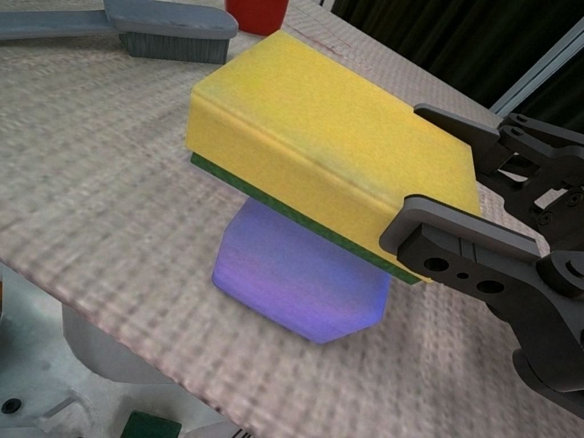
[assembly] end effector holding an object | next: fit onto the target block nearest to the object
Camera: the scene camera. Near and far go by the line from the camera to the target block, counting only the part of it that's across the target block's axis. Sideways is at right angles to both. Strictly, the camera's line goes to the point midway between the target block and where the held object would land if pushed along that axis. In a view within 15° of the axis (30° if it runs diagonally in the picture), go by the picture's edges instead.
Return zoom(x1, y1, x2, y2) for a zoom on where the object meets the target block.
zoom(120, 40, 450, 370)
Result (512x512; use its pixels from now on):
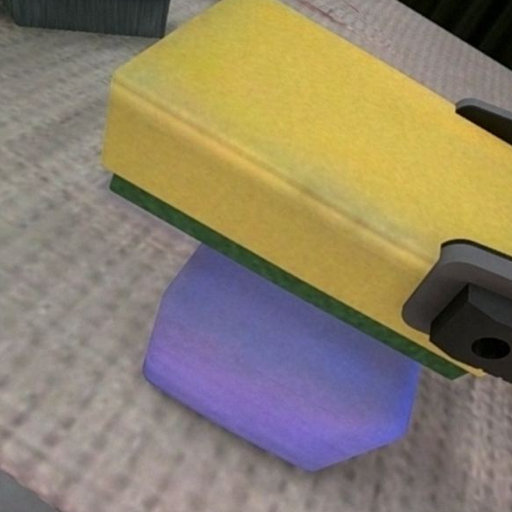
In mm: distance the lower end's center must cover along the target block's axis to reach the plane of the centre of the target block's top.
10.3 mm
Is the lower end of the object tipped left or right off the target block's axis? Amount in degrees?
left, 1°
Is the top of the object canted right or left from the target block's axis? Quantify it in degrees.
right, 1°
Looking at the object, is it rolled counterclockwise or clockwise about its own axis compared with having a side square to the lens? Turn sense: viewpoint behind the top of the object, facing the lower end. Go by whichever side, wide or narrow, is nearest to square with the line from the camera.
counterclockwise
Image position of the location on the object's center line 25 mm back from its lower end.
[364, 139]
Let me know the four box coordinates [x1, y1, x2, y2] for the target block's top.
[159, 161, 438, 443]
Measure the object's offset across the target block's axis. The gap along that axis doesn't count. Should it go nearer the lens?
Yes
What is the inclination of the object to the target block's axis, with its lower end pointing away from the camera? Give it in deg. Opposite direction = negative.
1
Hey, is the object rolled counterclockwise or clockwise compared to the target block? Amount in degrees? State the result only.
counterclockwise, 2°
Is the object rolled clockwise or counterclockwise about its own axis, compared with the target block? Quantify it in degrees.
counterclockwise, 2°
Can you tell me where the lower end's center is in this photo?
[319, 208]
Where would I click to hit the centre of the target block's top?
[325, 276]
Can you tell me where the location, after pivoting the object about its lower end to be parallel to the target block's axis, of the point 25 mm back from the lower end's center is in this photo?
[363, 138]
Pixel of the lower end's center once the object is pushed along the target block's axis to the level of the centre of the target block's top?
[304, 231]
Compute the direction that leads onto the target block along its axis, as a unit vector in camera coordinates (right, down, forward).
[-0.34, 0.56, 0.75]
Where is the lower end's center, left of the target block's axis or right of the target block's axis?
left
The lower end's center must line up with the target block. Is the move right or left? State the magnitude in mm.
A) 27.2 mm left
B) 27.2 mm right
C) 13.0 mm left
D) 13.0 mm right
D
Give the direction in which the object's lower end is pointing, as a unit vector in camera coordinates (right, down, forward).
[-0.34, 0.54, 0.76]
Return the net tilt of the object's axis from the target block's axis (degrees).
1°
